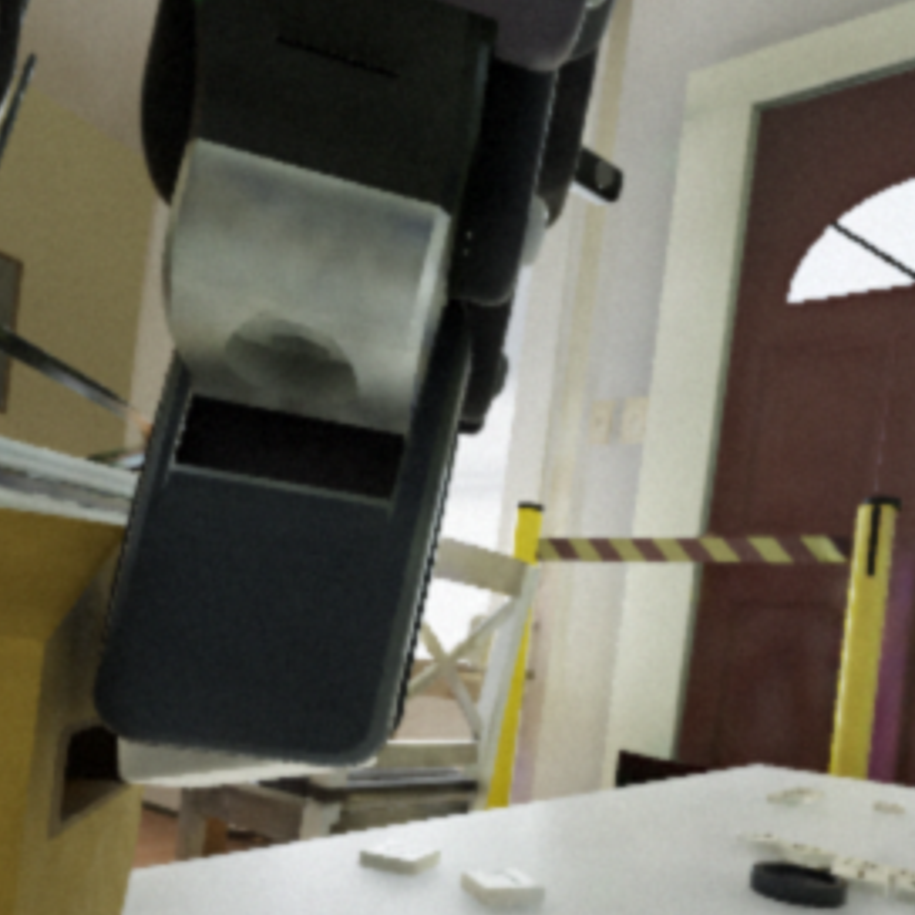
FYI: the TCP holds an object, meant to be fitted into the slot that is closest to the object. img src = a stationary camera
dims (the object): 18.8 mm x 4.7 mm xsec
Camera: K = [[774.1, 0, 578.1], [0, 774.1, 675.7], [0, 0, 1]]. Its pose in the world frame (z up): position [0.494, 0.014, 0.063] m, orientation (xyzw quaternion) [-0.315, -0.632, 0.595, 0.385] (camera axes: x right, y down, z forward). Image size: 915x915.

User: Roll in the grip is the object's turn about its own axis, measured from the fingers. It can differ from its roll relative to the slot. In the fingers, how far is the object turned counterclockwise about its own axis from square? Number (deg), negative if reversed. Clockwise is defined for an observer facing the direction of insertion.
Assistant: -9.7
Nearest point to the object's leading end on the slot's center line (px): (153, 764)

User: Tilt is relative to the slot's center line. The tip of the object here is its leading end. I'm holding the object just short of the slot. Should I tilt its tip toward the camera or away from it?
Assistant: Toward the camera.

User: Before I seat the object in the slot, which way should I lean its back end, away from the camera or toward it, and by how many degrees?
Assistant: Away from the camera, by 7.7 degrees.

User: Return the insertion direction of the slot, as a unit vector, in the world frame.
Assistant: [0.75, -0.67, 0.00]
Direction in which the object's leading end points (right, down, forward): [-0.98, 0.10, -0.20]

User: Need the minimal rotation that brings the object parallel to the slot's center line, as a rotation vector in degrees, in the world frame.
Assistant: [-8, -9, 6]

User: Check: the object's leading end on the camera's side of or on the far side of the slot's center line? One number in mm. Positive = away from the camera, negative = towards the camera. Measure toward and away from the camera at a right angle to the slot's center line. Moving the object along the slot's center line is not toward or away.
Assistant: -0.2
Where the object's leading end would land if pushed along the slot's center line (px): (103, 756)

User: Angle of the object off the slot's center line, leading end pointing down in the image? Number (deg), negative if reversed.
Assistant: 11.0

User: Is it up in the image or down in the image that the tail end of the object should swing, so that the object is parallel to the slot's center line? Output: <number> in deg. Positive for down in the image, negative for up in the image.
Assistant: 11.0

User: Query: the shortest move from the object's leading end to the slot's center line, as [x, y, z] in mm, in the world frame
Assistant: [-0.1, -0.1, -0.4]
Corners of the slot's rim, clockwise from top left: (68, 734), (136, 713), (128, 781), (58, 825)
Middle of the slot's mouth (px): (103, 761)

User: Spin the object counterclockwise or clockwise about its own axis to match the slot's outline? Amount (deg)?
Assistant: Counterclockwise, 11.3°

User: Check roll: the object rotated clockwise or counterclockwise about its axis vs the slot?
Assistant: Clockwise
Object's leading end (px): (154, 759)
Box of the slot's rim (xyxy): [58, 713, 136, 825]
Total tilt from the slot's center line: 13.4°
